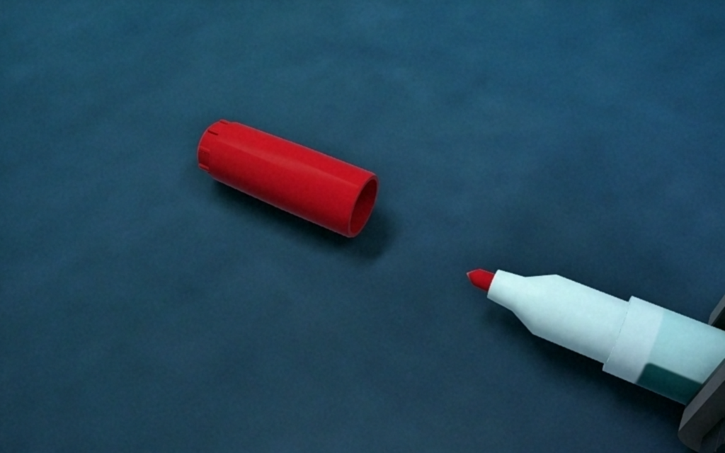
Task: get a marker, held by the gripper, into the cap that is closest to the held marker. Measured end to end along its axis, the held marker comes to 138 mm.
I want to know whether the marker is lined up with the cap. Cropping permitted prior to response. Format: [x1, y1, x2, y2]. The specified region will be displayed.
[260, 60, 600, 400]
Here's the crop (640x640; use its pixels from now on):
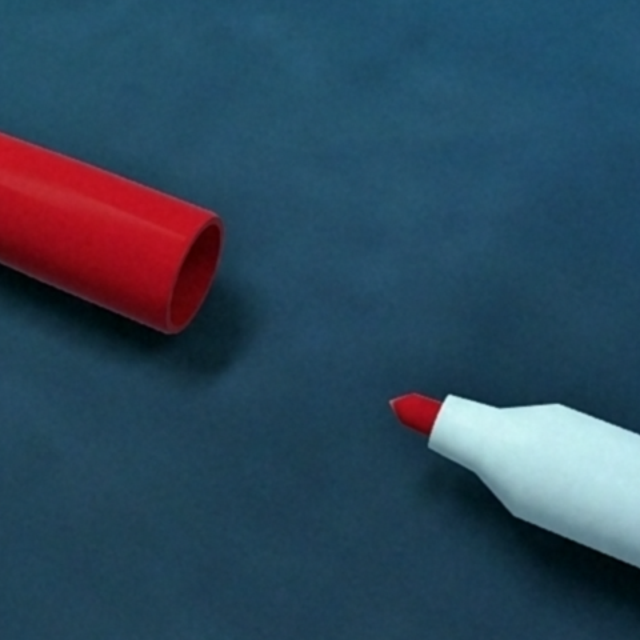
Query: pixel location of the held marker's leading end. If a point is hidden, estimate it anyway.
[388, 401]
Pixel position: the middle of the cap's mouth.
[195, 275]
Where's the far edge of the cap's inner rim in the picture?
[209, 282]
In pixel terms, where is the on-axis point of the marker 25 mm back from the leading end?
[590, 481]
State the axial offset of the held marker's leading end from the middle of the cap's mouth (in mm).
30.2 mm
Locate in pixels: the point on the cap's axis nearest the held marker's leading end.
[411, 362]
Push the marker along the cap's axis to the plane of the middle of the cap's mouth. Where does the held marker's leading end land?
[167, 309]
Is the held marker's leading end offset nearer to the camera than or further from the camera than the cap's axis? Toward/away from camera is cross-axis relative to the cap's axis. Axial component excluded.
nearer
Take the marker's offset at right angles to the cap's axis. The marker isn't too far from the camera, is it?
No, it isn't.
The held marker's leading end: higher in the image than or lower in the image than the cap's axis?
lower
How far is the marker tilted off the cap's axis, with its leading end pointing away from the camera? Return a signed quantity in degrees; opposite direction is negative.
2
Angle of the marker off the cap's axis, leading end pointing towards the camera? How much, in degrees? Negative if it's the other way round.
-2
